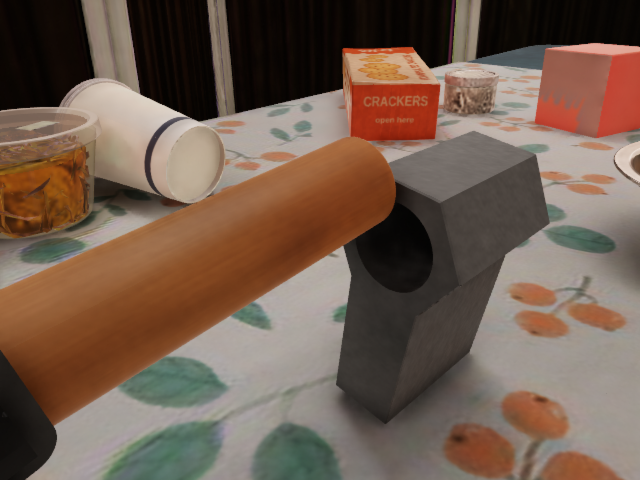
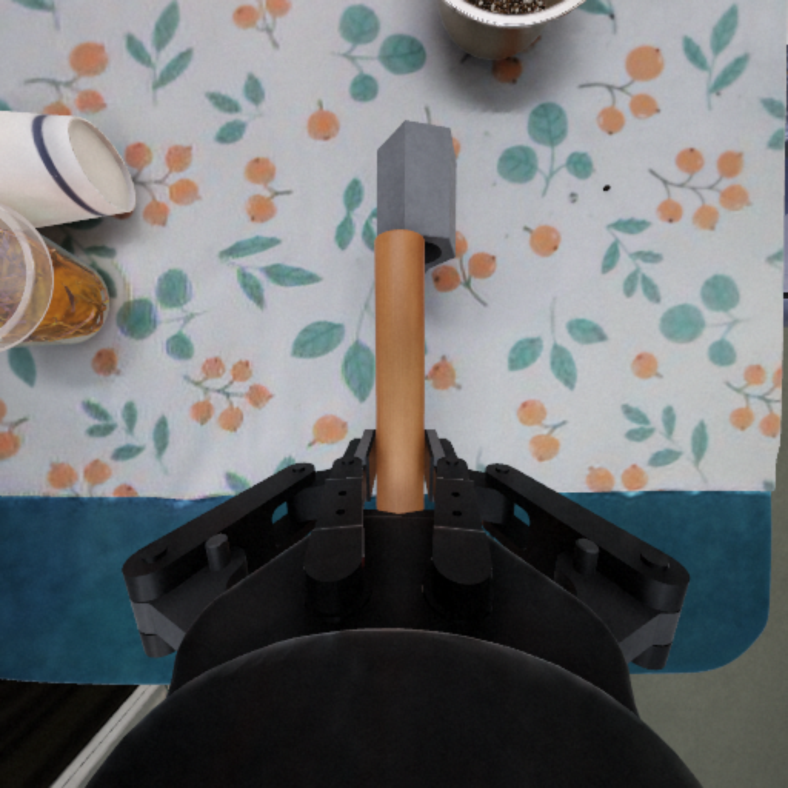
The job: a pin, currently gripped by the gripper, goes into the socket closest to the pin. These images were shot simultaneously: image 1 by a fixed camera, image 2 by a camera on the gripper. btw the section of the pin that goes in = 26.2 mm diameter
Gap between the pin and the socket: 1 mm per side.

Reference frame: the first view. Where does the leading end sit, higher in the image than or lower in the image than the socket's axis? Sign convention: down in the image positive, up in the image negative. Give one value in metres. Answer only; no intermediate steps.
-0.021
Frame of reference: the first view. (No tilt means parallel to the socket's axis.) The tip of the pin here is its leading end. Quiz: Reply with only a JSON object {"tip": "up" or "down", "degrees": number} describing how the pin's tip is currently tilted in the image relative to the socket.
{"tip": "up", "degrees": 5}
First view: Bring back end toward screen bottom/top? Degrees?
Toward screen top, 5°
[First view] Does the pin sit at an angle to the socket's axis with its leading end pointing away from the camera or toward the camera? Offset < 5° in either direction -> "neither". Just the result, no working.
neither
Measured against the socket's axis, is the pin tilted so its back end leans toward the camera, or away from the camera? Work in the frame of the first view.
away
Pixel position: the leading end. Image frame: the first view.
(361, 180)
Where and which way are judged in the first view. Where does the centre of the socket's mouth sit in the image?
(392, 247)
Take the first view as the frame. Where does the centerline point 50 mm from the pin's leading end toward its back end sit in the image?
(220, 255)
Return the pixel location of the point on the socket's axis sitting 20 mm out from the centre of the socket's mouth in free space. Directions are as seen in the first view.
(345, 272)
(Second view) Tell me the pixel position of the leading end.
(399, 240)
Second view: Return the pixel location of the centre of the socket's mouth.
(417, 254)
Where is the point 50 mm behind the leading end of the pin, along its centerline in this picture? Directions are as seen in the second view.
(399, 341)
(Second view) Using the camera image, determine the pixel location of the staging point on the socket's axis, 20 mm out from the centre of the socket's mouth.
(416, 289)
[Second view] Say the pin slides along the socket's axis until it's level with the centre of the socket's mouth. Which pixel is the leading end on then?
(399, 237)
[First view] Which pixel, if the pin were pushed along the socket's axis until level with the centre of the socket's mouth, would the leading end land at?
(365, 178)
